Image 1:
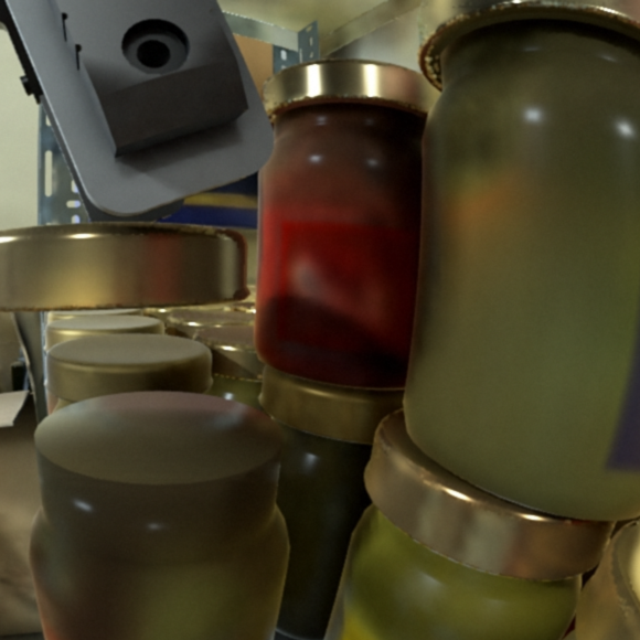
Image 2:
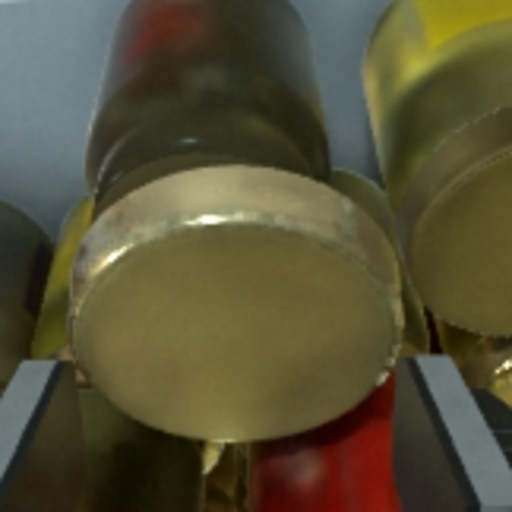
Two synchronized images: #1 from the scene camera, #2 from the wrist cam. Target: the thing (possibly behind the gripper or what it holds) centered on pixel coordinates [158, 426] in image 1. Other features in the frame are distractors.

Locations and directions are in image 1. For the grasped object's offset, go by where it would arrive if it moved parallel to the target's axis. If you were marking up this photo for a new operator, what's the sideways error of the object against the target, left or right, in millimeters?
Left, 9.9 mm

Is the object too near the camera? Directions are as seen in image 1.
No

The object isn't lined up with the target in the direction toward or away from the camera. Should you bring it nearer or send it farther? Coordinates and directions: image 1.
Nearer
